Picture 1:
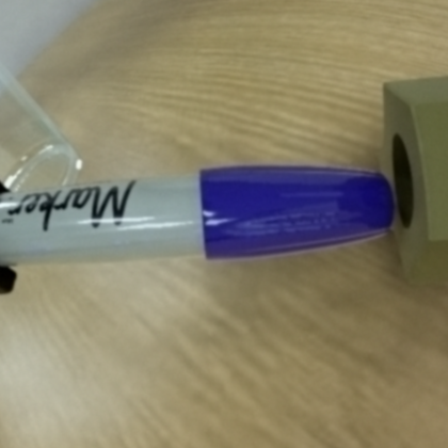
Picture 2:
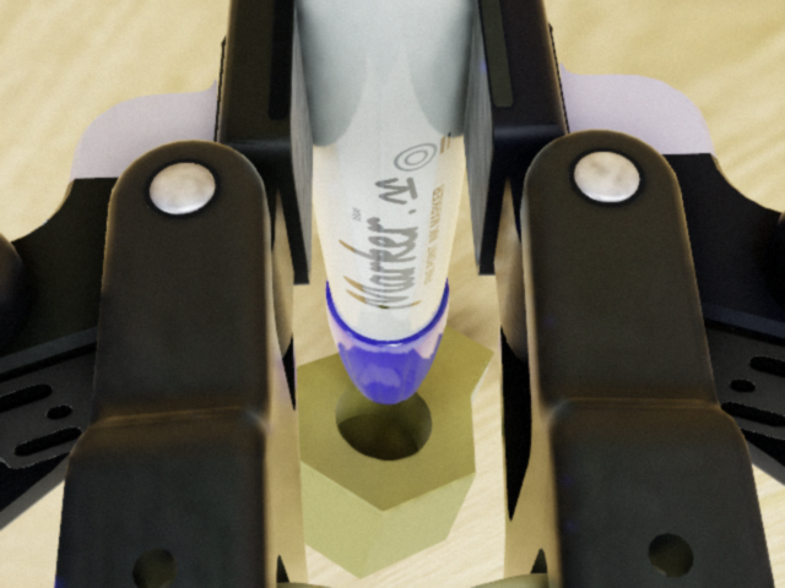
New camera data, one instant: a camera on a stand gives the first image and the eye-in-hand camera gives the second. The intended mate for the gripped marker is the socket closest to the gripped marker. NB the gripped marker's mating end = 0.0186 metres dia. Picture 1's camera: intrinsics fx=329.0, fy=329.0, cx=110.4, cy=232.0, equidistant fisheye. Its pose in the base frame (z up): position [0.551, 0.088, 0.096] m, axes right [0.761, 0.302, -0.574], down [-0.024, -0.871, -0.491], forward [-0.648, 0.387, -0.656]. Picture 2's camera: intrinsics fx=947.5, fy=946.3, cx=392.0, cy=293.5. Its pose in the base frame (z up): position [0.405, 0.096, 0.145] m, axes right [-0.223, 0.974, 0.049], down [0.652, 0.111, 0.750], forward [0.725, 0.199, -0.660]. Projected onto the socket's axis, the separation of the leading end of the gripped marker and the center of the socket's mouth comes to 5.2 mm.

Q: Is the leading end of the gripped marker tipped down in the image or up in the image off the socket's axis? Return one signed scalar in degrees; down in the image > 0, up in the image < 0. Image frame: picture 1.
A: +2
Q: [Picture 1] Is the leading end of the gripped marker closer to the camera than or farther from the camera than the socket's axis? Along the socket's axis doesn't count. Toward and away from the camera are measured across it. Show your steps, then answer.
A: Picture 1: leading end at (379, 203), socket at (402, 181)
Picture 2: leading end at (387, 370), socket at (384, 417)
Let g be the gap along the axis, d the offset away from picture 1's camera, and s the offset downward in picture 1
s ≈ 4.6 mm
In picture 1 it looks 6.6 mm out along the axis: 0.98 g + 0.22 d - 0.01 s = 6.6
In picture 2 it looks 9.8 mm out along the axis: 0.58 g + 0.77 d + 0.26 s = 9.8
Solving: g = 5.1 mm, d = 7.3 mm
Final answer: Farther
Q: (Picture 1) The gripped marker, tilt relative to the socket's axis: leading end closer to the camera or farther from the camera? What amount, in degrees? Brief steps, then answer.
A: If it were straight, the gripped marker would be seen about 82° from end-on
It's seen about 61° from end-on
Its back end leans 82 - 61 = 21° closer to the camera, so its leading end points farther from the camera
Final answer: 21° farther
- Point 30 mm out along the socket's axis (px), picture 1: (279, 193)
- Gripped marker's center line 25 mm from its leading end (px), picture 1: (286, 209)
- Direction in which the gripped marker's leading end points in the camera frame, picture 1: [0.95, -0.06, -0.30]
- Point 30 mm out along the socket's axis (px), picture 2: (411, 328)
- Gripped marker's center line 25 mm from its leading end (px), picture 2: (387, 328)
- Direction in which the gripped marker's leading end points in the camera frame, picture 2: [0.00, 0.39, 0.92]
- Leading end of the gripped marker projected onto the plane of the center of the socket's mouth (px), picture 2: (383, 385)
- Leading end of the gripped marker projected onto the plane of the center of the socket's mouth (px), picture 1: (398, 202)
